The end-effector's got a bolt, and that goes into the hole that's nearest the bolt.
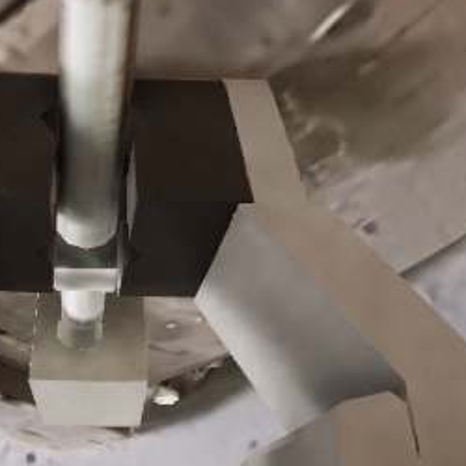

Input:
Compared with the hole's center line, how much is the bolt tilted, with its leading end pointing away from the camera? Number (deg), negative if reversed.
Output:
-0.3

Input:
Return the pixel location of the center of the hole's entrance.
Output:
(79,330)

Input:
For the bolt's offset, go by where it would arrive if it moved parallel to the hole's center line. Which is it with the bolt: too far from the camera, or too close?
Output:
Too far from the camera, 1 mm.

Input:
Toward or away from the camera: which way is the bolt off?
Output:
Away from the camera

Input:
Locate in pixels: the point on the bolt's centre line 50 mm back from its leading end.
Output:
(96,26)

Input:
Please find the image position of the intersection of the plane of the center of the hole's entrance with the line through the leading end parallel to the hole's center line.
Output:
(82,325)

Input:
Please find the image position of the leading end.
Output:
(82,314)

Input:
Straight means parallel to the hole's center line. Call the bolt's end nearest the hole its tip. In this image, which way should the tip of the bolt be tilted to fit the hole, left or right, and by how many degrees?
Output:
Right, 3.7 degrees

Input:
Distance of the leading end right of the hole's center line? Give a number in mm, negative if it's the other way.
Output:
1
